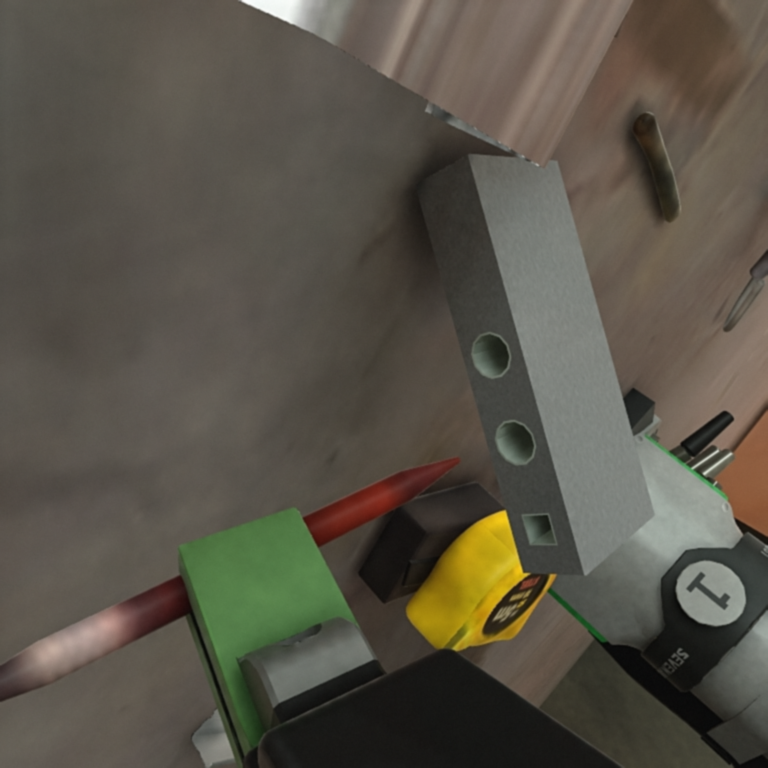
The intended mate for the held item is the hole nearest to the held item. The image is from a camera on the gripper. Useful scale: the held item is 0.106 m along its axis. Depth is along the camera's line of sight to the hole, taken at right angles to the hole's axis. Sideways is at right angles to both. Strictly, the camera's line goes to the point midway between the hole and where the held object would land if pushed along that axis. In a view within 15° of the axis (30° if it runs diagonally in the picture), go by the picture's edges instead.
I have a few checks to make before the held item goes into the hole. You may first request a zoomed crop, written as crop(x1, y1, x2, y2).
crop(350, 320, 580, 550)
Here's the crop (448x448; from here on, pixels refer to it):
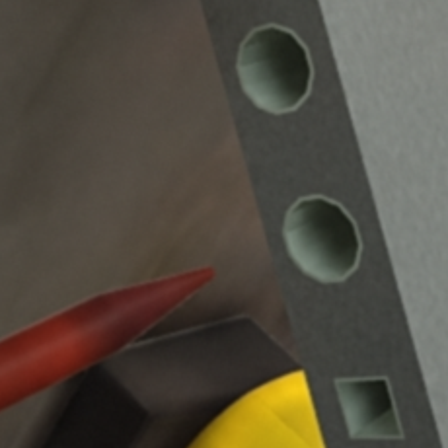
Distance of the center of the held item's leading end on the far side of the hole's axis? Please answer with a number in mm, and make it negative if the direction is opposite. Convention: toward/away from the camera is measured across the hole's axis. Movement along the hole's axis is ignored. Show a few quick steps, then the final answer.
Leading end at [213, 270], hole at [321, 239]
Gap along the axis ≈ 19.6 mm
Pushed straight in, it lands at [300, 229]
Its miss has a component of 14.2 px to the far side
Scale that way ≈ 5.95 px/mm
Offset = 14.2 / 5.95 = 2.4 mm
So: +2.4
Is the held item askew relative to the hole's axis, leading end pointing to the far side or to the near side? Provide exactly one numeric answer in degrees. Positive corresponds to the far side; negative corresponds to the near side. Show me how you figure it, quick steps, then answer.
If it were straight, the held item would be seen about 42° from end-on
It's seen about 53° from end-on
Its rear end leans 53 - 42 = 11° to the far side, so its leading end points to the near side
So: -11
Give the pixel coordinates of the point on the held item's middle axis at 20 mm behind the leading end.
[90, 331]
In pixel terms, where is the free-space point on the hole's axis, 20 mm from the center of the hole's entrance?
[233, 282]
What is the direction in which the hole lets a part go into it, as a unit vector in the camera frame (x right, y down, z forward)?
[0.69, -0.20, 0.70]
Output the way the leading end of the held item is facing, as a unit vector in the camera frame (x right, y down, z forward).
[0.78, -0.29, 0.55]
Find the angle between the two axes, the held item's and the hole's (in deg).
11
